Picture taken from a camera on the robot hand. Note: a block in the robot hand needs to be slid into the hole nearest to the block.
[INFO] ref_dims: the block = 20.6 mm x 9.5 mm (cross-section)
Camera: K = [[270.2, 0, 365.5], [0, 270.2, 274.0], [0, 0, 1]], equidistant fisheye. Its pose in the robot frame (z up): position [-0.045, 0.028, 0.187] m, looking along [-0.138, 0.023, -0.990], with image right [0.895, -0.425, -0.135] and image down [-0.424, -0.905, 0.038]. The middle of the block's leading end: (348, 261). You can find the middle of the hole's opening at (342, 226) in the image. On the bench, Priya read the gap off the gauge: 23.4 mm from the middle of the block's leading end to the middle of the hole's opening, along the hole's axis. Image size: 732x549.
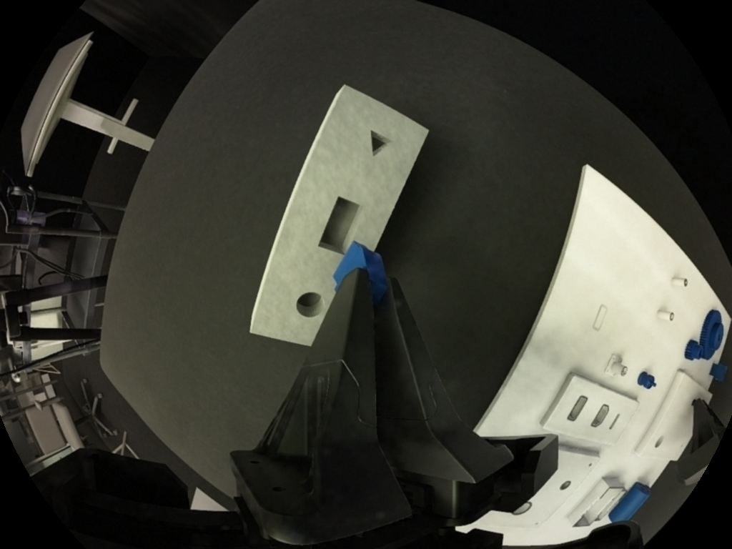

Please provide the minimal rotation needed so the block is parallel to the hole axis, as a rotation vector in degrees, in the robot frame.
[-8, -2, 1]
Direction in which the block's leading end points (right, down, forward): [-0.37, -0.49, 0.79]
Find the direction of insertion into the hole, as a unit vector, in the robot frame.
[-0.21, 0.49, -0.84]
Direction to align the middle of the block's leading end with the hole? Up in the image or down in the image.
Up
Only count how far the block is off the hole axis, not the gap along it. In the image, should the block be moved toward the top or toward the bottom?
Top
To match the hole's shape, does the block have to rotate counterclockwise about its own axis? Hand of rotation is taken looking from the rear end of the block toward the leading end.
Yes
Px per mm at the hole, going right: 2.0
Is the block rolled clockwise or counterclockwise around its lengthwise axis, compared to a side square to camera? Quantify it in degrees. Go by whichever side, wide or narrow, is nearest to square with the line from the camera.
28° counterclockwise
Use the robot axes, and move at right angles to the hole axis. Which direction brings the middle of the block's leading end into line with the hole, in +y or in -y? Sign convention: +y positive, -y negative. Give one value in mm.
7.0
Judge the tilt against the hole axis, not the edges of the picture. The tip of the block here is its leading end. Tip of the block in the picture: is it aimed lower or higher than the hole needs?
higher
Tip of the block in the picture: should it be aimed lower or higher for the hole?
lower
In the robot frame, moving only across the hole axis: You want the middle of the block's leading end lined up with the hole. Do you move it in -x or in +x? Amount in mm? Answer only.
6.2 mm +x
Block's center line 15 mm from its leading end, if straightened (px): (358, 275)
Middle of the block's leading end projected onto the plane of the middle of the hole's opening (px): (338, 245)
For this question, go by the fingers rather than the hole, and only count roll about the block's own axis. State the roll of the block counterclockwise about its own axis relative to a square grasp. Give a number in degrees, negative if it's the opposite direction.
-5
